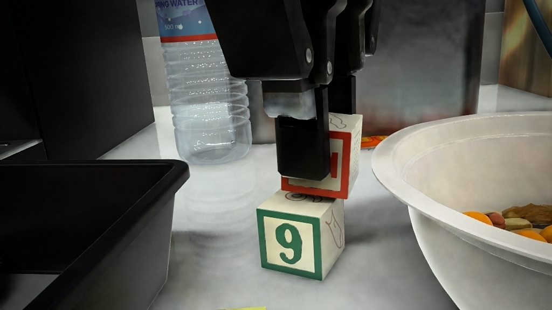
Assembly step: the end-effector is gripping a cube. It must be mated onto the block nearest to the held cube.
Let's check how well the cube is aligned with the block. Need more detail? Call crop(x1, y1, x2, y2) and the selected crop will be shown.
crop(210, 100, 420, 310)
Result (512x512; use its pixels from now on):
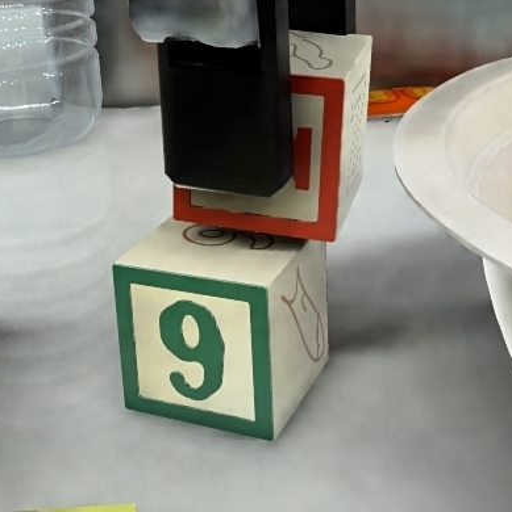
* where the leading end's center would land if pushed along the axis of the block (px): (272, 220)
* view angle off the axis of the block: 67°
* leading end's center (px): (271, 199)
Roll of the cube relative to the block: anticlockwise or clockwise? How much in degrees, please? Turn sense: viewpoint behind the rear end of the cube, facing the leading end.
anticlockwise, 8°
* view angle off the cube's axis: 67°
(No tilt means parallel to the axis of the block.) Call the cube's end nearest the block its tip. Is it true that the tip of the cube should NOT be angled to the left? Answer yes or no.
yes
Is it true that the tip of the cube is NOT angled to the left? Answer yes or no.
no
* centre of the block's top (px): (222, 240)
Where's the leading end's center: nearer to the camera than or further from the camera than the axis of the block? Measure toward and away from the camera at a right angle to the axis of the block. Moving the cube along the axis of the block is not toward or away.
further
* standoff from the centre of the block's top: 4 mm
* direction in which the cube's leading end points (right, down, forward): [0.00, 0.94, 0.34]
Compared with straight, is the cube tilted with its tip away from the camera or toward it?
It's tilted with its tip away from the camera.
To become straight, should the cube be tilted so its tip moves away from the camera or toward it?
It should be tilted so its tip moves toward the camera.
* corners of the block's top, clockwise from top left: (109, 263), (185, 203), (327, 219), (267, 287)
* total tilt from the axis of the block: 5°
